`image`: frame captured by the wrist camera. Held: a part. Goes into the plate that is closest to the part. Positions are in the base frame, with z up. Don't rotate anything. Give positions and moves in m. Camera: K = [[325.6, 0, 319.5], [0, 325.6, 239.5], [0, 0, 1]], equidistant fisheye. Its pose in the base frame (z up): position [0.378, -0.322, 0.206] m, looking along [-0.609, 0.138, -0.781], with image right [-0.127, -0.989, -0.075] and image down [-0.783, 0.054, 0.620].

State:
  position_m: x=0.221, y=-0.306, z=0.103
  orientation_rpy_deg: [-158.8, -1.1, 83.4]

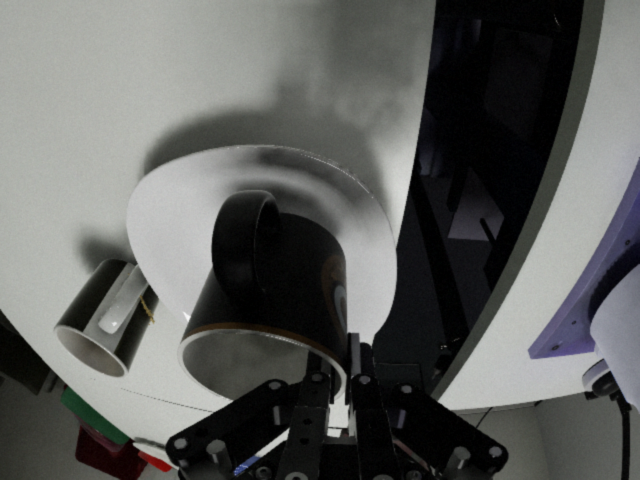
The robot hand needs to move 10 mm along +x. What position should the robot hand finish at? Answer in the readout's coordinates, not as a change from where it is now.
x=0.231, y=-0.306, z=0.103
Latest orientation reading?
[-158.8, -1.1, 83.4]
